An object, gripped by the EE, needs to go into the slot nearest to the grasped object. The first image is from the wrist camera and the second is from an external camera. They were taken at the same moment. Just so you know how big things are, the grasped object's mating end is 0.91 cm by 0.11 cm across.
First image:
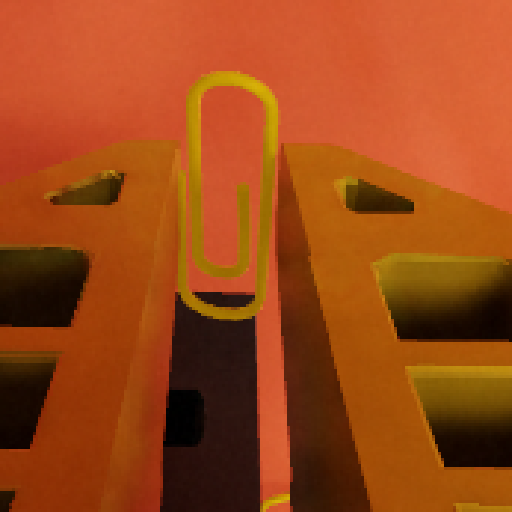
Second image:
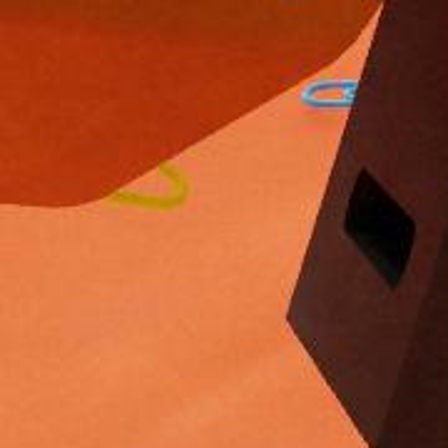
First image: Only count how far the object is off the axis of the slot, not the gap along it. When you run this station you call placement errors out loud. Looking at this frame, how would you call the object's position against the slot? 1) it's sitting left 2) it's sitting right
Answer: 2
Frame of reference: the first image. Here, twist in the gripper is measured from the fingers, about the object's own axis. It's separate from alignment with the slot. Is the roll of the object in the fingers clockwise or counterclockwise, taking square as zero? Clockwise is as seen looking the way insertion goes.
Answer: clockwise
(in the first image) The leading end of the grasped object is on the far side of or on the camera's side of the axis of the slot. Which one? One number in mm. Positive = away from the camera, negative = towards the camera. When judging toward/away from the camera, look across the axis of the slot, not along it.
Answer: +3
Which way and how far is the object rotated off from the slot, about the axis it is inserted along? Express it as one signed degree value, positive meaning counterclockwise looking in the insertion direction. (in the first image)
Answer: -10°
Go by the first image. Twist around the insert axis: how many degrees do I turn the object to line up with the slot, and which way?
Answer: 10°, counterclockwise
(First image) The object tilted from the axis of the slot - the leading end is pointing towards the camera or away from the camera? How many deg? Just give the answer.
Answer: away, 1 degree
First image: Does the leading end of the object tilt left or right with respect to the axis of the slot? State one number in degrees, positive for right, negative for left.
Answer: +3
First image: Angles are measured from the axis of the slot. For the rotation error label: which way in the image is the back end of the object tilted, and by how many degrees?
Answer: Left, 3°
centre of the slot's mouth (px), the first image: (139, 415)
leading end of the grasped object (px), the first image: (220, 316)
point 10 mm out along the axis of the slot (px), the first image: (141, 365)
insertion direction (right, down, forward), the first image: [-0.06, 0.77, 0.64]
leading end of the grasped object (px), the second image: (186, 186)
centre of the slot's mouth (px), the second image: (378, 226)
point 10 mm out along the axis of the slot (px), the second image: (276, 208)
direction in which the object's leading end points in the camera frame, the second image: [0.91, 0.22, 0.34]
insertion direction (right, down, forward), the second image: [0.93, 0.23, 0.28]
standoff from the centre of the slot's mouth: 16 mm
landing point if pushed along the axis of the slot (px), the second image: (341, 214)
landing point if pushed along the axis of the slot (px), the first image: (212, 397)
